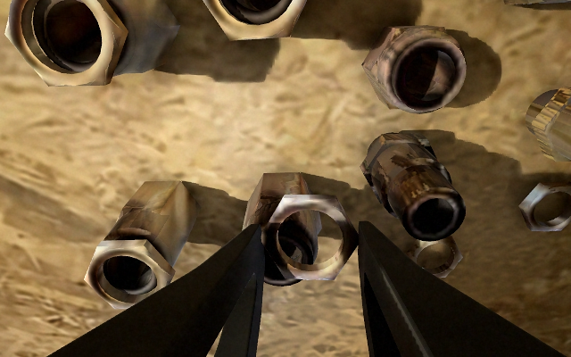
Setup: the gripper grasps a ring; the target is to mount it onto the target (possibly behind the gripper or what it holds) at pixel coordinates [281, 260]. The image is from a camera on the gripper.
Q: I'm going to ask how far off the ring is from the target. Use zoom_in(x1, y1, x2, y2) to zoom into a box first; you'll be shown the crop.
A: zoom_in(200, 80, 420, 300)
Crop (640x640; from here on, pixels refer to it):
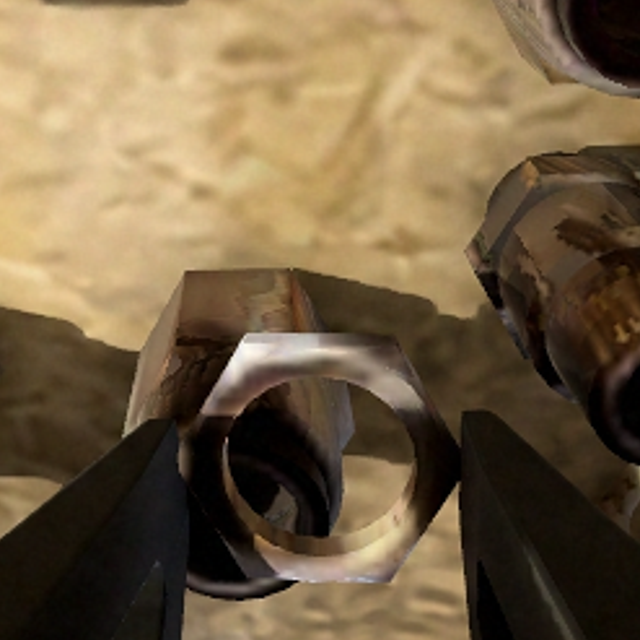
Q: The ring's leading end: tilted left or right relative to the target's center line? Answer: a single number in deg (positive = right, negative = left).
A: 4
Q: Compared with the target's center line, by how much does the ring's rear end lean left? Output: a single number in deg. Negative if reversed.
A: 4
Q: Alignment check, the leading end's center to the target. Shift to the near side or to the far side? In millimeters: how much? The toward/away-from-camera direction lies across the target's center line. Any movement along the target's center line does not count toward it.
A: Far side, 13.5 mm
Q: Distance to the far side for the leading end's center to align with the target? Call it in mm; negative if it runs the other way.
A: 13.5
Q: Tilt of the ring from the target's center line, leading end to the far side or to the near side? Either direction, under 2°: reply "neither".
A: Far side
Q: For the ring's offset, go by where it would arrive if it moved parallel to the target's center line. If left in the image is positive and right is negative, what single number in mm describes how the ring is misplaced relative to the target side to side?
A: -9.1 mm
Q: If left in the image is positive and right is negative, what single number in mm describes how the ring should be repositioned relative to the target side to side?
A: +9.1 mm
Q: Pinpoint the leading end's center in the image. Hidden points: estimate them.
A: (319, 452)
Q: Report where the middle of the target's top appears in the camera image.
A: (236, 526)
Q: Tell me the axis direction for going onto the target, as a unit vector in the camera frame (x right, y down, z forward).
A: [0.00, -0.41, 0.91]
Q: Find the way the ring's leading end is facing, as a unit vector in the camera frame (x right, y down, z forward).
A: [0.08, -0.26, 0.96]
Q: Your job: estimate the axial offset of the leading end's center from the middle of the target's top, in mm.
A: 6.4 mm
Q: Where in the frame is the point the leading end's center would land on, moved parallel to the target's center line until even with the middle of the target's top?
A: (316, 419)
